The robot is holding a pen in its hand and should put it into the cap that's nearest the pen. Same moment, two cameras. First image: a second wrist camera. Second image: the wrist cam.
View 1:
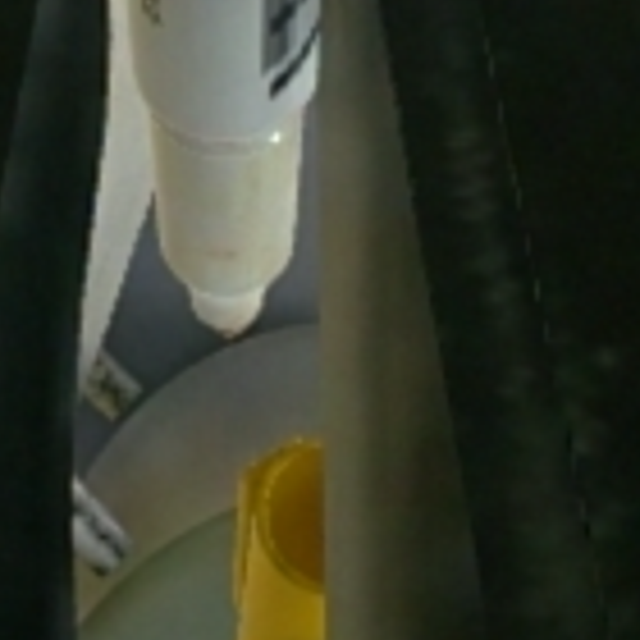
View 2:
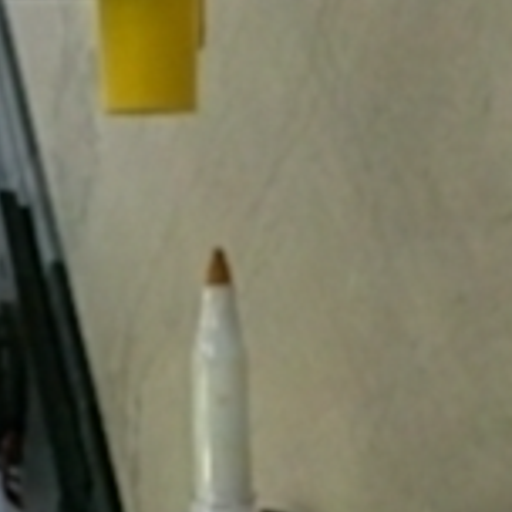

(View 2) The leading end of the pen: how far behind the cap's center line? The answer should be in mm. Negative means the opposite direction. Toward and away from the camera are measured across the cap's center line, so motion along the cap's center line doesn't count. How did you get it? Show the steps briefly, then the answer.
View 2: leading end at (218, 247), cap at (151, 113)
View 1: leading end at (226, 328), cap at (336, 515)
Let g be the gap along the axis, d the offset away from view 2's camera, and s the offset to the right in view 2
s ≈ 7.7 mm
In view 2 it looks 15.0 mm out along the axis: 1.0 g + 0.04 d = 15.0
In view 1 it looks 9.9 mm out along the axis: 0.31 g + 0.94 d - 0.12 s = 9.9
Solving: g = 14.7 mm, d = 6.7 mm
So: 6.7
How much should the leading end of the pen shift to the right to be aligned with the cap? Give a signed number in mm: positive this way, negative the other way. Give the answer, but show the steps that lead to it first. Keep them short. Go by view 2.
Leading end at (218, 247), cap at (151, 113)
Gap along the axis ≈ 14.8 mm
Pushed straight in, it lands at (216, 115)
Its miss has a component of 64.9 px to the right
Scale that way ≈ 8.45 px/mm
Offset = 64.9 / 8.45 = 7.7 mm
So: -7.7
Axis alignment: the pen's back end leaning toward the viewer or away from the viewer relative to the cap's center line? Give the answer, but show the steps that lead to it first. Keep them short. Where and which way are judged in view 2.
Leading end at (218, 247)
30 mm back along its center line: (223, 470)
If it were straight, that would be at (221, 473)
The difference has a component of 2.4 px away from the viewer
At about 2.05 px/mm, that's 2.4 / 2.05 = 1.2 mm
Its back end leans asin(1.2 / 30) = 2° that way, so its leading end points toward the viewer
So: Away
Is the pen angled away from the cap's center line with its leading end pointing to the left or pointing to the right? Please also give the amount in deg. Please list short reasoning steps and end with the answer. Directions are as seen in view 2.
Leading end at (218, 247)
30 mm back along its center line: (223, 470)
If it were straight, that would be at (221, 473)
The difference has a component of 3.0 px to the right
At about 6.92 px/mm, that's 3.0 / 6.92 = 0.4 mm
Its back end leans asin(0.4 / 30) = 1° that way, so its leading end points to the left
So: Left, 1°
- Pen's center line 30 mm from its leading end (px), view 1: (225, 94)
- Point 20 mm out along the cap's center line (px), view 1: (352, 407)
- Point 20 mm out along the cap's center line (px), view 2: (159, 297)
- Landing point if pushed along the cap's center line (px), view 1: (224, 411)
